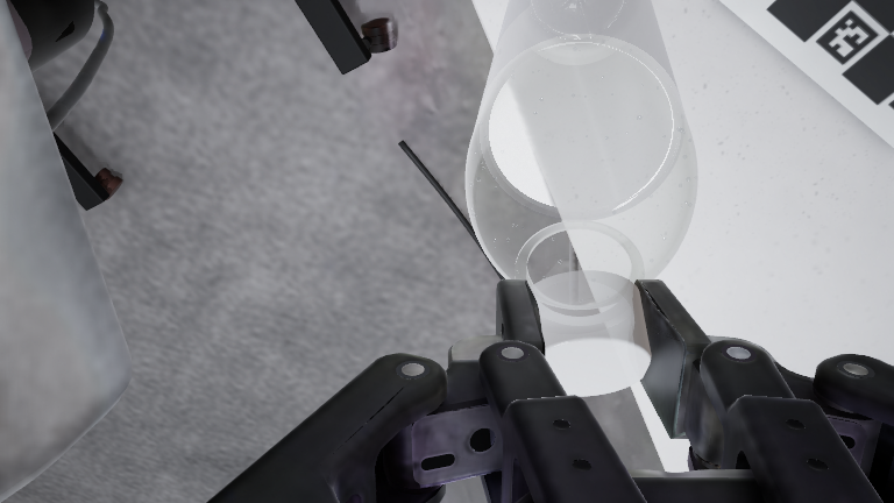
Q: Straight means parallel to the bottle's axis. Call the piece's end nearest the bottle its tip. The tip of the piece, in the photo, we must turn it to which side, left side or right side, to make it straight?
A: right

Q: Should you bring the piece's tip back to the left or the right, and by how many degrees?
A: The right, 6°

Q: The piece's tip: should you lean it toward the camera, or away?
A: away

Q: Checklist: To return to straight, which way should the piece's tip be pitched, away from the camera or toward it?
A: The tip should be pitched 19° away from the camera.
